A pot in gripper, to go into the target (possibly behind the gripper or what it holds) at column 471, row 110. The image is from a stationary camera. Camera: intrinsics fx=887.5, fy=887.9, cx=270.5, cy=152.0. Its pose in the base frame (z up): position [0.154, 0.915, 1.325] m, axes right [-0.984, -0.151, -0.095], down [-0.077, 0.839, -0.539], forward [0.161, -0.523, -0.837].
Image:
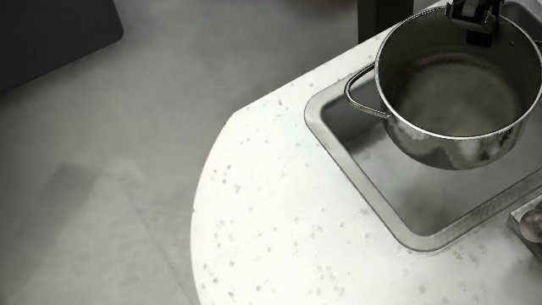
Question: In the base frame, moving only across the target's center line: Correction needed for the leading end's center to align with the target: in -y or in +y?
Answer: -y
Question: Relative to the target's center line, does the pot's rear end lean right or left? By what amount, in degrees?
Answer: 0 deg
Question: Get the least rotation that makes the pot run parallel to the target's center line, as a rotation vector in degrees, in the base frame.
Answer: [1, 0, 0]
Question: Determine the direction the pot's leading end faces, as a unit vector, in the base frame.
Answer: [0.00, -0.02, -1.00]
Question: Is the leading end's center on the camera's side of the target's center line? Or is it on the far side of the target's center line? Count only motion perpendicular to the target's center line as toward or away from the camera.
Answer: camera's side
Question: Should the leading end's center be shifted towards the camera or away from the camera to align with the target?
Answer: away
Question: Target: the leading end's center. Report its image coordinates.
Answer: (452, 113)
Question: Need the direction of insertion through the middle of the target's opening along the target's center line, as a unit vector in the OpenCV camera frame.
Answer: [0.10, 0.54, 0.84]
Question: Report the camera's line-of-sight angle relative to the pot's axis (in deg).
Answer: 34 deg
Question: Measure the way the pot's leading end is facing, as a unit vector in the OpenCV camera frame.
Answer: [0.10, 0.52, 0.85]
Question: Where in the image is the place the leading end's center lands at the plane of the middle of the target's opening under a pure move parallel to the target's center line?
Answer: (449, 135)
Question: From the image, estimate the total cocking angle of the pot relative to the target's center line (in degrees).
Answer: 1 deg
